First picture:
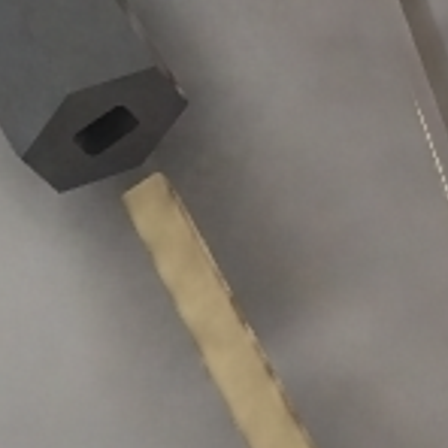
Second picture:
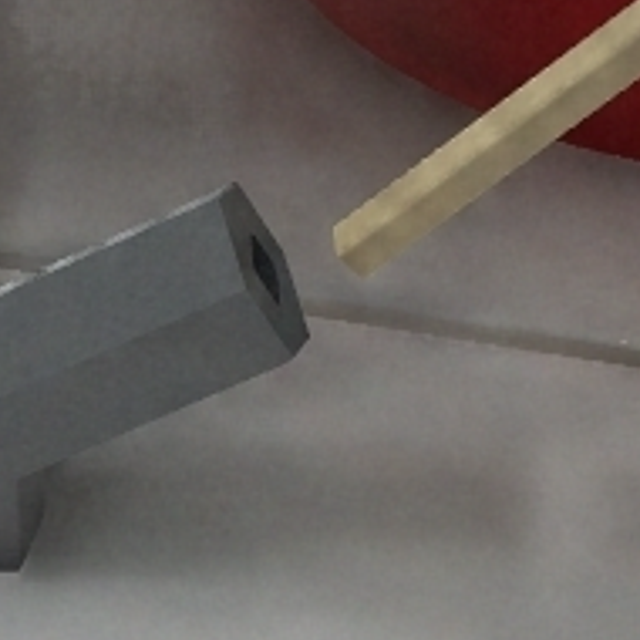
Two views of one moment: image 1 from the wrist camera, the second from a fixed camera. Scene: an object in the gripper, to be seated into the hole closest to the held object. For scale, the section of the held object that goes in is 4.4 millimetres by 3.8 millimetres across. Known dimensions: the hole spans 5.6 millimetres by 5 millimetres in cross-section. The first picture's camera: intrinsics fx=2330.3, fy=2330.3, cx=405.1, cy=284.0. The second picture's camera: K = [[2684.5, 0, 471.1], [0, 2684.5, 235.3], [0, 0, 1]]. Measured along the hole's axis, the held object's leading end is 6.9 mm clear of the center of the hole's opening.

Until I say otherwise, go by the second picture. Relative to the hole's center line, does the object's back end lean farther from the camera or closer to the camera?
closer
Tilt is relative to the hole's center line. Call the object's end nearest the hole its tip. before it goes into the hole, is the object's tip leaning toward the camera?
no
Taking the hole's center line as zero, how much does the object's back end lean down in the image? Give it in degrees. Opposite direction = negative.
-12
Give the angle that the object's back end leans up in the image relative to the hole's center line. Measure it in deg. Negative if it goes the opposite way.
12
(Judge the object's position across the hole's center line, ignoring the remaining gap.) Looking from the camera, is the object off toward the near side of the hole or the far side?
Far side
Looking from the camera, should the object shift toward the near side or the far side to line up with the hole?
Near side
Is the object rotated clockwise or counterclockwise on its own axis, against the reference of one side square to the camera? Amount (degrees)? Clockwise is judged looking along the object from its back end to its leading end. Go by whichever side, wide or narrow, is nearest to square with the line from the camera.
Unclear from this view: probably between 28 deg counterclockwise and 58 deg counterclockwise. I'd look again from closer, or from another side.
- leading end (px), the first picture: (148, 195)
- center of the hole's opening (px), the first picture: (106, 131)
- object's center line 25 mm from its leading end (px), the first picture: (248, 384)
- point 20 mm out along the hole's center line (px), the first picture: (207, 299)
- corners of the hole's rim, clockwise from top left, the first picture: (69, 138), (121, 102), (142, 124), (91, 159)
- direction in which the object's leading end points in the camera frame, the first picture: [-0.40, -0.65, 0.65]
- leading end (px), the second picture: (349, 252)
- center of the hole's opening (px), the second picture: (265, 269)
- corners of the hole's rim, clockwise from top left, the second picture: (250, 228), (277, 269), (280, 310), (253, 269)
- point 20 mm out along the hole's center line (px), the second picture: (481, 174)
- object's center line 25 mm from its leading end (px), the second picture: (581, 80)
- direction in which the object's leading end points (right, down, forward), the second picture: [-0.76, 0.56, 0.32]
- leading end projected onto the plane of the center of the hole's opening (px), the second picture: (276, 285)
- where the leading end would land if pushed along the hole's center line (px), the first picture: (114, 139)
